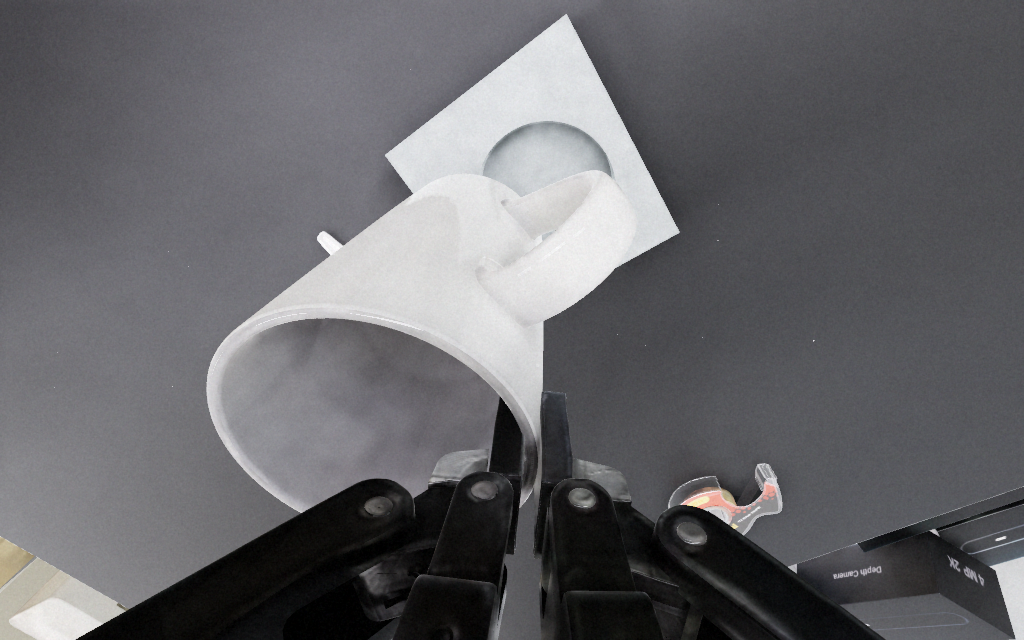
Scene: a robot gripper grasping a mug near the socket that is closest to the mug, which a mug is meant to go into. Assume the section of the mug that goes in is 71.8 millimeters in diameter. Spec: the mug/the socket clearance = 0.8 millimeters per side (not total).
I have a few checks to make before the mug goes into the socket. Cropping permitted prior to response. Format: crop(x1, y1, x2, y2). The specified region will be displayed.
crop(150, 0, 670, 520)
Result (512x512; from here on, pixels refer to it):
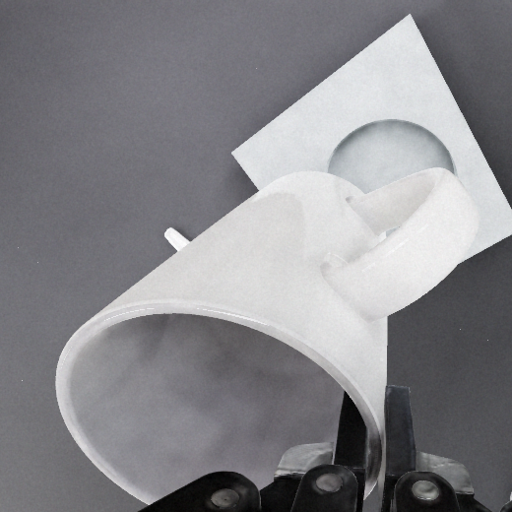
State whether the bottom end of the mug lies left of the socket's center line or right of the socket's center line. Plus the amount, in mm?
Left, 28.7 mm
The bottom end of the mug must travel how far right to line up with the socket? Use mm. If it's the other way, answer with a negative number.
28.7
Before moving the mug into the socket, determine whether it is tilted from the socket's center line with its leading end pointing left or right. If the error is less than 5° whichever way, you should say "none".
none
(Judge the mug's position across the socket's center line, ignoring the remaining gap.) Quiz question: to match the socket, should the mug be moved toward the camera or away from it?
Toward it
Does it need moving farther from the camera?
No.
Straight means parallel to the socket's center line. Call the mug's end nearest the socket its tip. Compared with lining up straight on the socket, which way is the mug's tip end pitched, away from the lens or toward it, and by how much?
Toward the lens, 5.7°
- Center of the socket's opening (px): (389, 193)
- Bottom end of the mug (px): (317, 240)
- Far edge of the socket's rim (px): (369, 254)
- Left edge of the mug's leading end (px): (249, 219)
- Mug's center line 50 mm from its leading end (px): (292, 291)
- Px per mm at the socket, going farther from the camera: 1.9
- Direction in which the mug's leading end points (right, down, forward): [0.13, -0.54, 0.83]
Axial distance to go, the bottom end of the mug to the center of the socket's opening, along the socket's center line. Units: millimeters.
Can't tell exactly from nearly end-on: roughly 16 to 42 mm. A look from the side would help.
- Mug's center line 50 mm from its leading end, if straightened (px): (297, 281)
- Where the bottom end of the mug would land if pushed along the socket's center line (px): (326, 220)
